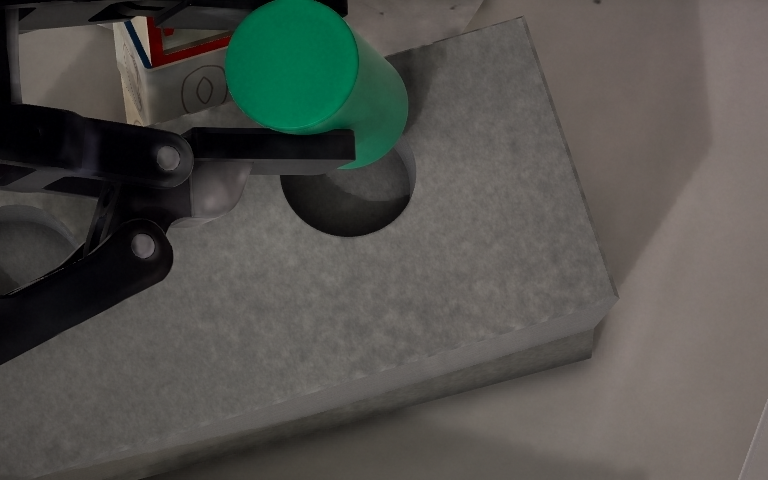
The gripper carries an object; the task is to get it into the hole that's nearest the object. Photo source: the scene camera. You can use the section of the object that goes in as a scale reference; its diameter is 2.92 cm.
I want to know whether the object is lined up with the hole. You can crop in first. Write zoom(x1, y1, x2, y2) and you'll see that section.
zoom(170, 0, 520, 350)
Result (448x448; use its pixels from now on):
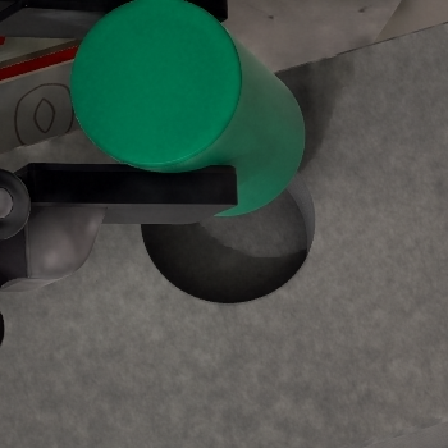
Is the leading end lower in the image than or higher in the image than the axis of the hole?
higher
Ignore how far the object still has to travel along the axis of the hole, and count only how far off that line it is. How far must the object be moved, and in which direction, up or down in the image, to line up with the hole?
13 mm down
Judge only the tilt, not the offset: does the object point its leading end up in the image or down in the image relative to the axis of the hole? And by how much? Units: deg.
5° up
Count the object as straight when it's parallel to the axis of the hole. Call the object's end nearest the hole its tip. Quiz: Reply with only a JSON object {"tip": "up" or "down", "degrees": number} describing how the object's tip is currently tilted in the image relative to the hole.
{"tip": "up", "degrees": 5}
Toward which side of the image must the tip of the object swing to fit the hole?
Left
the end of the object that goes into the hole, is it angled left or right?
right
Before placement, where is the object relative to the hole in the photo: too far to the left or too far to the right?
It's too far to the left.
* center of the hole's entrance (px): (228, 219)
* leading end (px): (227, 138)
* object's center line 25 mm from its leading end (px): (196, 117)
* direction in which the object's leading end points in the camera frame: [0.20, 0.11, 0.97]
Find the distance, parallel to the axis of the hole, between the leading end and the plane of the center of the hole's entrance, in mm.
Hard to tell from nearly end-on: roughly 0 to 38 mm. A side view would settle it.
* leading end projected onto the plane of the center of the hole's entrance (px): (224, 148)
